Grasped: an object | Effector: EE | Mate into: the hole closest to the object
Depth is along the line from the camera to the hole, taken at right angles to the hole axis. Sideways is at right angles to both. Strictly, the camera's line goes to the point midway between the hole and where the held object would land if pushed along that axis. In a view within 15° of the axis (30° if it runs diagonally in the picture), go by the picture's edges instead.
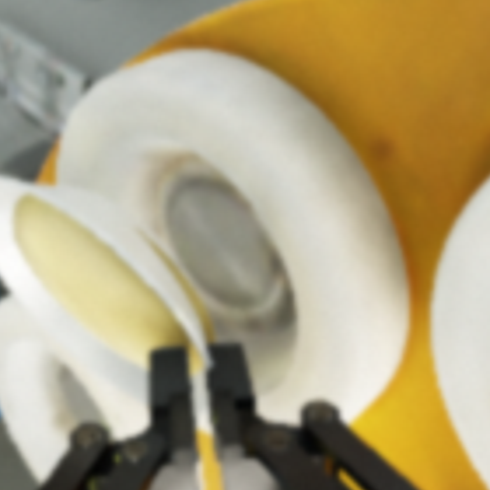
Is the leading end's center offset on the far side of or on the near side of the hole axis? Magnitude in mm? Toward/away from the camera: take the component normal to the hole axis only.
1 mm to the far side

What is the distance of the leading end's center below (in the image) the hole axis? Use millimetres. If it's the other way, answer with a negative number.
-10

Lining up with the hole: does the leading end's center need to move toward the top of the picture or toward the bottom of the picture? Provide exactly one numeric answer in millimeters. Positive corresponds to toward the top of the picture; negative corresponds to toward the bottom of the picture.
-10

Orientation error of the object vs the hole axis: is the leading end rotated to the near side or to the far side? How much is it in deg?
8° to the near side

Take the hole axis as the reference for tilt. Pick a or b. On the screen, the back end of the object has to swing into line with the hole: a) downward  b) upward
b

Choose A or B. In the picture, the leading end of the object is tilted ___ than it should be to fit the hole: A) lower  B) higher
B

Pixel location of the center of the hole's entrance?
x=184, y=272

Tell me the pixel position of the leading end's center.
x=123, y=261

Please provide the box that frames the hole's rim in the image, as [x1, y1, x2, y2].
[94, 139, 295, 400]

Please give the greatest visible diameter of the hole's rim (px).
286

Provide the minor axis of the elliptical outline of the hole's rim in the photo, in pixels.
164

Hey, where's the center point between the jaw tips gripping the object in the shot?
x=195, y=350

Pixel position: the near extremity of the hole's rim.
x=268, y=229

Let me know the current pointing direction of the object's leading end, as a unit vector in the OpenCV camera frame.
[0.61, -0.62, 0.49]

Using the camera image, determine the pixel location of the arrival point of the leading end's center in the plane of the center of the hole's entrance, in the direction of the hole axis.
x=164, y=239
